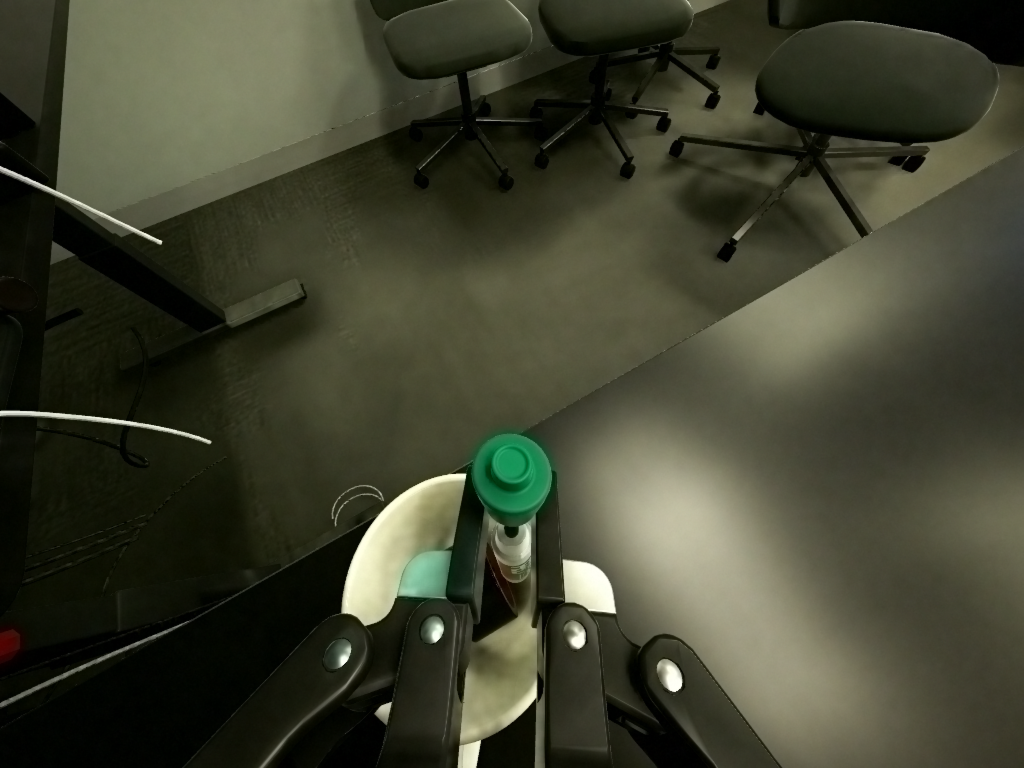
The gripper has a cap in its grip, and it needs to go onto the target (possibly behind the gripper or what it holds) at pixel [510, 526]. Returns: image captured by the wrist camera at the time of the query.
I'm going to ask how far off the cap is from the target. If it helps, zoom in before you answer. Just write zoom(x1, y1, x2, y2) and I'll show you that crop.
zoom(440, 460, 540, 560)
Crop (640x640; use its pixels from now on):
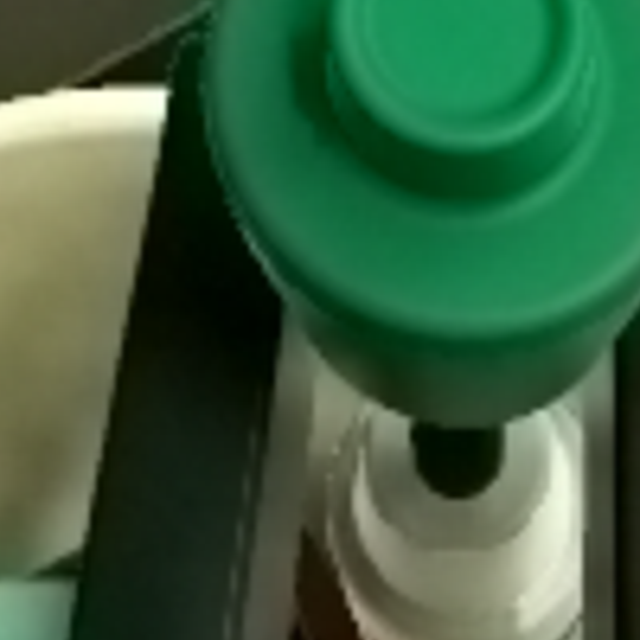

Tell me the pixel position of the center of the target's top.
(454, 428)

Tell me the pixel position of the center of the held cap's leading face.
(454, 232)

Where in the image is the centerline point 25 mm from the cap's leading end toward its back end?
(456, 33)

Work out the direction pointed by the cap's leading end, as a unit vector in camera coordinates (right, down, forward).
[-0.01, 0.55, 0.83]

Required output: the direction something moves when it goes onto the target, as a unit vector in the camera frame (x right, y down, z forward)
[0.07, 0.44, 0.90]

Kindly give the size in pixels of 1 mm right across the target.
18.4

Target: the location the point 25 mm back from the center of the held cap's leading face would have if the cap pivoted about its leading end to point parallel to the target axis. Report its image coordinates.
(398, 125)

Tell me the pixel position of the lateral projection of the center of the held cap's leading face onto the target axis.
(407, 384)

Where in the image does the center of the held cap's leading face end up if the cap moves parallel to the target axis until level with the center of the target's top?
(491, 304)

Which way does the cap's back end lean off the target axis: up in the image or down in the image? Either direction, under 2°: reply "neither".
up

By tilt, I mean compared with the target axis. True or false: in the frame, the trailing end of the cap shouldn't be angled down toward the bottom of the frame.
False

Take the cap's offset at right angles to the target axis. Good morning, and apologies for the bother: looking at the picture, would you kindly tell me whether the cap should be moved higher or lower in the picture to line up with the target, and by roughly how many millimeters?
Lower, by 6.3 mm

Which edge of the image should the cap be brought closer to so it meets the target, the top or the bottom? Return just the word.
bottom

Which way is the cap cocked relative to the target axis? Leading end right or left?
left

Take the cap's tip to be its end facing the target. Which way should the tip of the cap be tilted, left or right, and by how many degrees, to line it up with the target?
Right, 5 degrees
